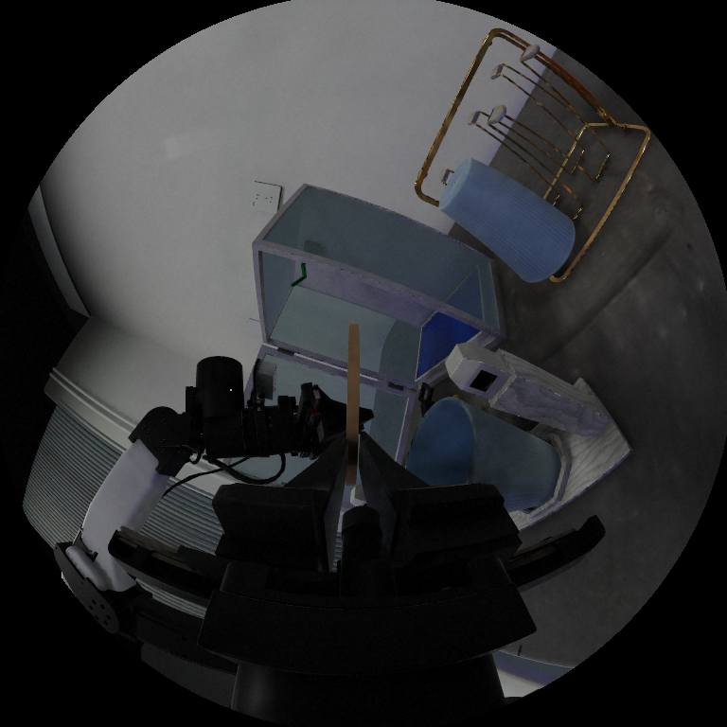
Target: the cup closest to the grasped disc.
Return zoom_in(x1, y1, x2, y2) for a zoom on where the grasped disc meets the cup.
zoom_in(250, 280, 560, 590)
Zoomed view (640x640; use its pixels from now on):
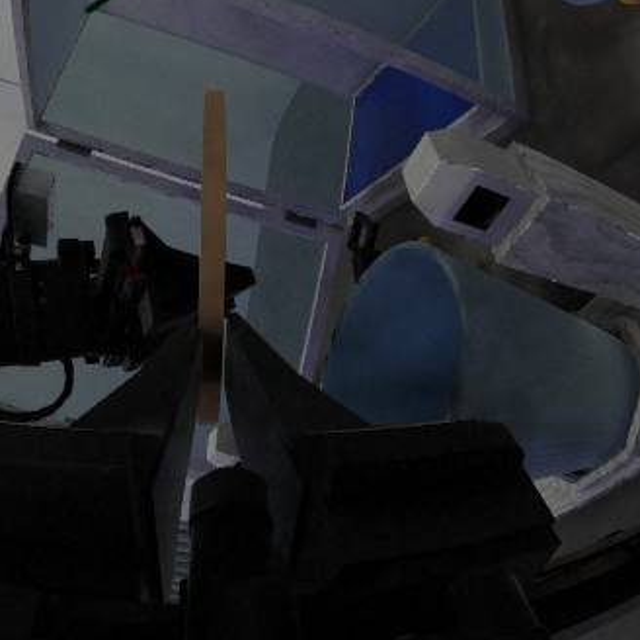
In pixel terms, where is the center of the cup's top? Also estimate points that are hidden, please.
(378, 369)
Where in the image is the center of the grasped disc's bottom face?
(217, 256)
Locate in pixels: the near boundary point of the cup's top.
(458, 397)
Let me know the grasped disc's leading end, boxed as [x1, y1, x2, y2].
[213, 88, 226, 425]
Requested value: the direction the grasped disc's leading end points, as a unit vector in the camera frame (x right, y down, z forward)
[1.00, 0.03, 0.06]
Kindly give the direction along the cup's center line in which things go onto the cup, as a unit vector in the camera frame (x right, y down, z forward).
[0.94, 0.30, 0.16]
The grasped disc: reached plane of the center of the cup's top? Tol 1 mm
no
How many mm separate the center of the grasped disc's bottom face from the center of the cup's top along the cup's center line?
51.6 mm
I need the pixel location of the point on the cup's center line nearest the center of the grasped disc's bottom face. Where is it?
(217, 333)
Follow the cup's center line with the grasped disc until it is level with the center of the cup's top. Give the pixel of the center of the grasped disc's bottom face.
(352, 293)
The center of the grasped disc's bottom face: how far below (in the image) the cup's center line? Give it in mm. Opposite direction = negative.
-22.8
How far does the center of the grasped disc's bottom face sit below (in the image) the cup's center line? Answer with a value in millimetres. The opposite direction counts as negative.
-22.8
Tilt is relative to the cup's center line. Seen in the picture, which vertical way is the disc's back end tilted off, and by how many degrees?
Down, 15°
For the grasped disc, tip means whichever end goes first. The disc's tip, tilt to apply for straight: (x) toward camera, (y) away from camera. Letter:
y
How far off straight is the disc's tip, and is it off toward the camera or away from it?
9°, toward the camera
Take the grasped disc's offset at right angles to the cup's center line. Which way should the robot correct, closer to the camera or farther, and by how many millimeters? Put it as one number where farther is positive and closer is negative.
-31.6 mm
